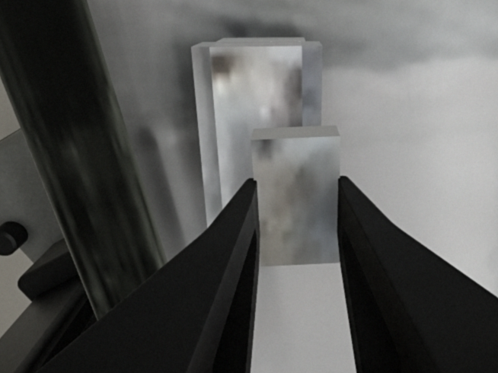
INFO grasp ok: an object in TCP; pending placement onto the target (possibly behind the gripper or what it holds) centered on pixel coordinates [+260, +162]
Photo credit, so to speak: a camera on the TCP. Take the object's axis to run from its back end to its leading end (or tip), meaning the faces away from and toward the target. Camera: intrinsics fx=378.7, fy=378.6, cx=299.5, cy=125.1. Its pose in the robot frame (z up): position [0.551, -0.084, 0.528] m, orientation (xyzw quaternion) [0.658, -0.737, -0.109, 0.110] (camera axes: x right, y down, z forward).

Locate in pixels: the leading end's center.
[297, 190]

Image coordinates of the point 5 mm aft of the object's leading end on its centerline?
[297, 198]

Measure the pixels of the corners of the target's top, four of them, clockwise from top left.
[208, 46], [302, 45], [304, 259], [226, 260]

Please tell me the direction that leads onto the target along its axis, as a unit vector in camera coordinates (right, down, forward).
[-0.02, -0.31, 0.95]

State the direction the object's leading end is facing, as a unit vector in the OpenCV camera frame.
[-0.03, -0.33, 0.94]

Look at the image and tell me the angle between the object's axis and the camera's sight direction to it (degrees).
29

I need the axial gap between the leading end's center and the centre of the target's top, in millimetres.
12.5

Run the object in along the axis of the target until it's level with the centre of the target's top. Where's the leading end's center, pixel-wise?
[296, 173]

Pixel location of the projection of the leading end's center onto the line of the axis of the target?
[257, 178]

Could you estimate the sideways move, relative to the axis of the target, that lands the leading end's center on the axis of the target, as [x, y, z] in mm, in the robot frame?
[5.5, 11.9, 0.0]

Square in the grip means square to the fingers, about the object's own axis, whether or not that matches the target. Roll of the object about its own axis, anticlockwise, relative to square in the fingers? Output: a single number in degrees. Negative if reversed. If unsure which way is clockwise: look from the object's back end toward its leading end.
+1

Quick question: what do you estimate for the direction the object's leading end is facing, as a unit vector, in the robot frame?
[0.03, 0.01, -1.00]

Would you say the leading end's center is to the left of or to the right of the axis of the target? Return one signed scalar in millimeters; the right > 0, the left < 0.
+12.7

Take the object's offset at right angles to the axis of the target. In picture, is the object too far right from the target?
Yes

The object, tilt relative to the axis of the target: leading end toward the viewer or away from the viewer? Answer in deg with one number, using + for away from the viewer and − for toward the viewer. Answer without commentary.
-2

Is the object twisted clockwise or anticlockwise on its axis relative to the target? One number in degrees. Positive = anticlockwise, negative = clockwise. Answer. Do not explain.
+1

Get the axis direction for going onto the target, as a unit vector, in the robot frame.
[0.00, 0.00, -1.00]

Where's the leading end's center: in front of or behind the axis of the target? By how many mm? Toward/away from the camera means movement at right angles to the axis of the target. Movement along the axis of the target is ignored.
2.9 mm behind

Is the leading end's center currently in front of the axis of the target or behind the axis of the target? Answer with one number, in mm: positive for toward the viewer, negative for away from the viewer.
-2.9

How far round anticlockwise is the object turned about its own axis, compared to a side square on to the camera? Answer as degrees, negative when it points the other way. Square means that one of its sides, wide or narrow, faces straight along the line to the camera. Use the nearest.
-1

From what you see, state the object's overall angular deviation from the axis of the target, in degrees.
2
